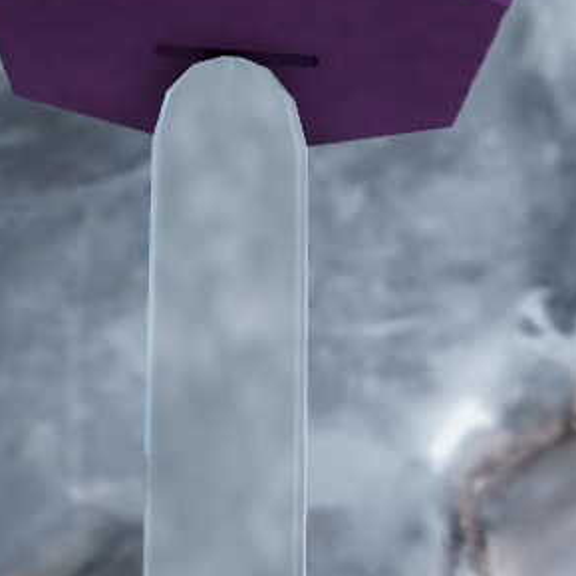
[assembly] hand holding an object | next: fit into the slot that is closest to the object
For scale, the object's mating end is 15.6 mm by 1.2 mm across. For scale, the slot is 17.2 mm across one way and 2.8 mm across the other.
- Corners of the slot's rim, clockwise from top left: (149, 43), (320, 55), (318, 67), (151, 55)
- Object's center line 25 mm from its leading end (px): (228, 301)
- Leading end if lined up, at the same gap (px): (234, 60)
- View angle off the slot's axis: 64 degrees
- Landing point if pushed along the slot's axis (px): (231, 54)
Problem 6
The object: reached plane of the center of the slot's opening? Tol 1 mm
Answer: Yes
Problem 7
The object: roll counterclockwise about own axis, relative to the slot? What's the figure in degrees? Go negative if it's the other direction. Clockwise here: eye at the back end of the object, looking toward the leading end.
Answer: -8
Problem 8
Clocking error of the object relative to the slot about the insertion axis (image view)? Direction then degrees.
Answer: CW 8 deg
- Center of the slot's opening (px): (235, 55)
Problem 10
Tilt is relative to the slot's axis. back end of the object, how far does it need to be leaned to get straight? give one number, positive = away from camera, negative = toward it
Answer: -3°
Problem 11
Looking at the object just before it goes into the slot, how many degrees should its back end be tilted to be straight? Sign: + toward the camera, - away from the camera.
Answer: +3°
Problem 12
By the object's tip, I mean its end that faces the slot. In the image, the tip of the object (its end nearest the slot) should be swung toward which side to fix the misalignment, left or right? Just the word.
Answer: right
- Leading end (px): (231, 59)
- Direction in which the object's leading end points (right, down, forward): [0.01, -0.98, 0.18]
